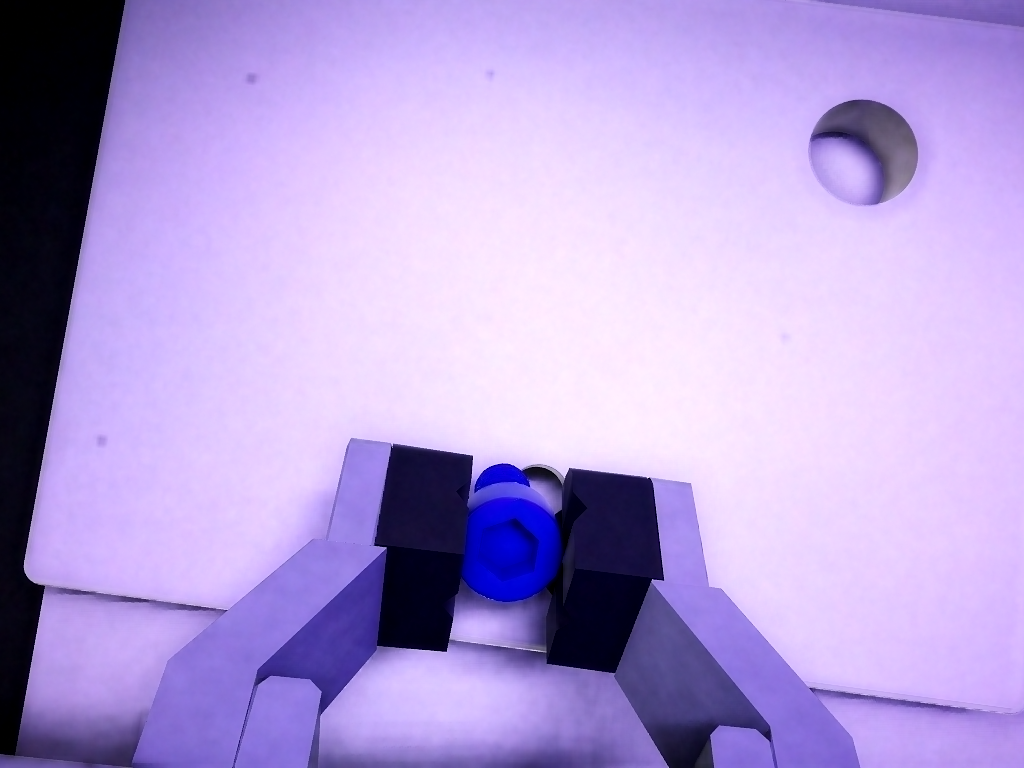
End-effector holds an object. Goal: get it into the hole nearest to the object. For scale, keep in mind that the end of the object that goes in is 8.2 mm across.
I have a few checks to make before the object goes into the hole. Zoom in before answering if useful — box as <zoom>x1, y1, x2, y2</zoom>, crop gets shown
<zoom>370, 300, 600, 530</zoom>
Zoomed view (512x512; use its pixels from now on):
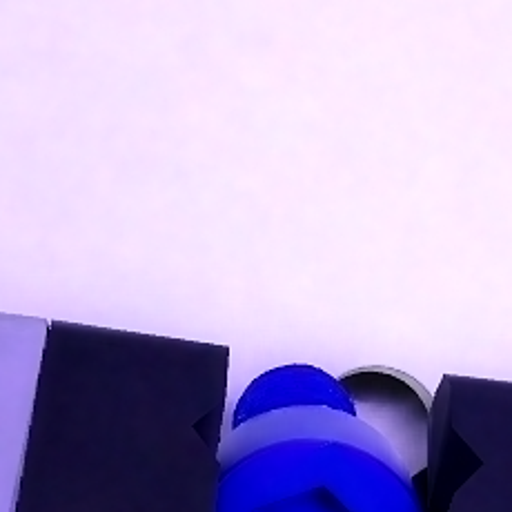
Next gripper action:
Swing the object's tail end 2.5° to the left and 13.6° toward the top of the picture, pivoting on its leading end. Shift the object 5 mm to the right and 1 mm toward the bottom of the picture. Then push it straight in.
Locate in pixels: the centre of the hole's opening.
(375, 434)
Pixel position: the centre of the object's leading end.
(295, 424)
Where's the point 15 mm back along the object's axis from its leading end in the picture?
(303, 486)
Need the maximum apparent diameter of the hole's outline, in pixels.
135
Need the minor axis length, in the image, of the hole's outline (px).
132
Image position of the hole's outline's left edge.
(308, 434)
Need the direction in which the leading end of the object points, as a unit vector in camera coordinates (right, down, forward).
[-0.04, -0.13, 0.99]
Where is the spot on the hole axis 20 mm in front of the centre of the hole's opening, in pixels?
(384, 437)
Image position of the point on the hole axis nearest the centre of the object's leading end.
(377, 434)
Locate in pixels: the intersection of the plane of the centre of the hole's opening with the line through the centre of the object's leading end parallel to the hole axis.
(295, 424)
